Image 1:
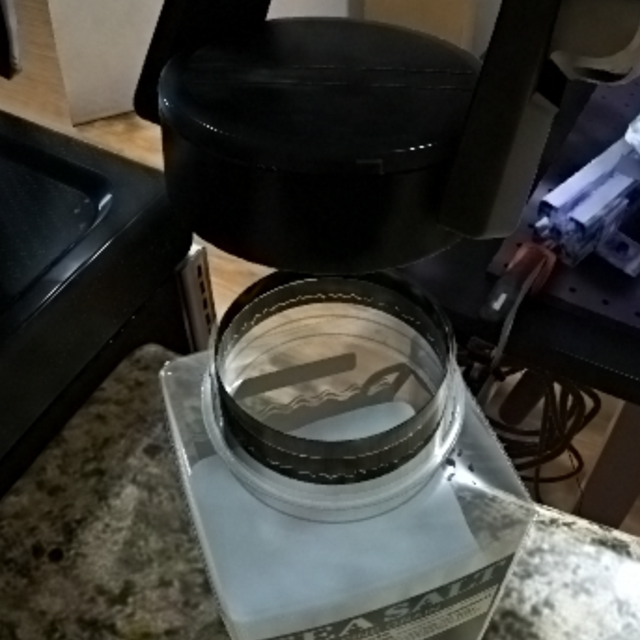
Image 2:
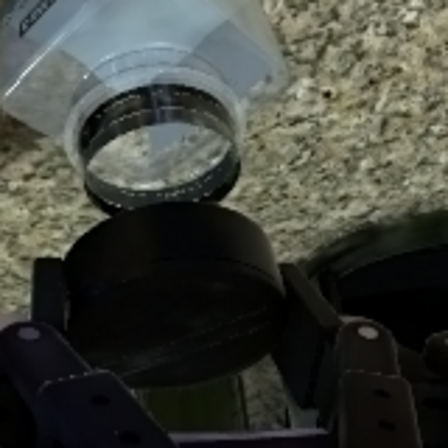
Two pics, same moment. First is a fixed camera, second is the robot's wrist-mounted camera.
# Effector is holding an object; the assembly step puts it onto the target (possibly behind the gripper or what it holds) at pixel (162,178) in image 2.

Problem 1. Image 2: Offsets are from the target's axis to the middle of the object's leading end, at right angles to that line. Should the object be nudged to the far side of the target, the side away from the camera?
Yes
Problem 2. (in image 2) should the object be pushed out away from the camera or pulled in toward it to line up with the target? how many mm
pushed out away from the camera, 6.1 mm
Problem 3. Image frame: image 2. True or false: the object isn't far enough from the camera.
True
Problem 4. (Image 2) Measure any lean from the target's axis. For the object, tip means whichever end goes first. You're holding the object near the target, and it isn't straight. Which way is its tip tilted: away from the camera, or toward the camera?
away
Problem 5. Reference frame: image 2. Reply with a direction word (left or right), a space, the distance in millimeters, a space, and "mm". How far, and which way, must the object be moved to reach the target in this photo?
right 2.8 mm
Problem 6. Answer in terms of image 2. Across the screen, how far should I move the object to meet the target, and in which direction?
2.8 mm to the right
